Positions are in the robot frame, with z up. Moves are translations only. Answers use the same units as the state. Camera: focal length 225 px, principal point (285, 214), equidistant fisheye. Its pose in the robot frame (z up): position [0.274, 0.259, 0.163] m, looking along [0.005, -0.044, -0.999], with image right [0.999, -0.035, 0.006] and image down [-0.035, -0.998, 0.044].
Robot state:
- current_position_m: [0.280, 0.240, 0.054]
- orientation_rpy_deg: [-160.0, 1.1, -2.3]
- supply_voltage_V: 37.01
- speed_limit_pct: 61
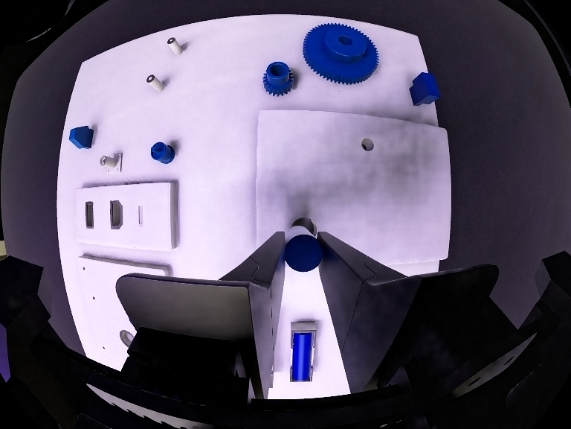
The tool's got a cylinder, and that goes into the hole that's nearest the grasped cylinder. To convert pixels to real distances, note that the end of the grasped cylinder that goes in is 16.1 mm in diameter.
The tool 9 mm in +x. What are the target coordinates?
[0.289, 0.240, 0.054]
